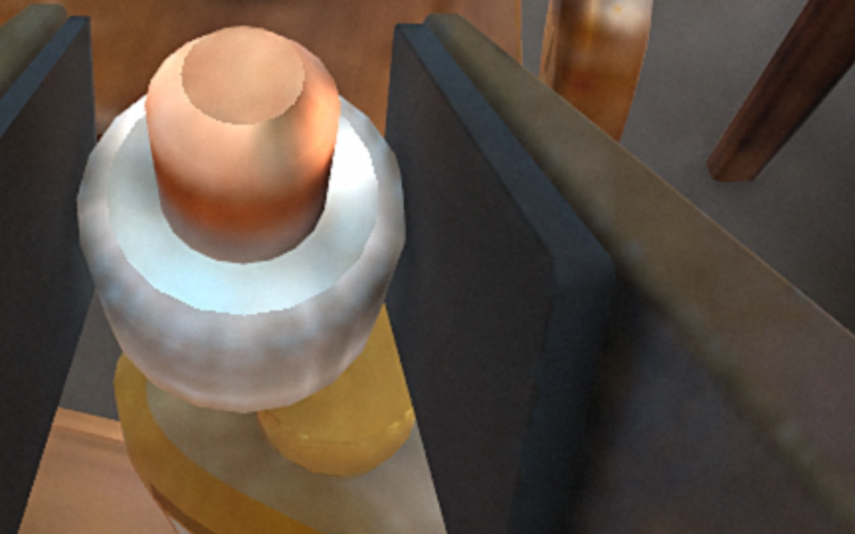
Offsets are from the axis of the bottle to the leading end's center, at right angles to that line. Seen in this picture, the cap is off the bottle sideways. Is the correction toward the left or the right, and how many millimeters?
Toward the right, 10.6 mm
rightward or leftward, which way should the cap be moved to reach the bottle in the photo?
rightward
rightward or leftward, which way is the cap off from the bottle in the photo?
leftward
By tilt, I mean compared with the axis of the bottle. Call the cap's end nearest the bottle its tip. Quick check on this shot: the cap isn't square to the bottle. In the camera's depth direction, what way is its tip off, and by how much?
Away from the camera, 5°
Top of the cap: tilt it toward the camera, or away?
Away
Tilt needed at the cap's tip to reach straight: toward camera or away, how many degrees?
Toward, 5°
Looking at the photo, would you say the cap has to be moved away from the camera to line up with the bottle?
Yes
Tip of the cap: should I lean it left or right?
Right.
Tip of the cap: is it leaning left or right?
Left.
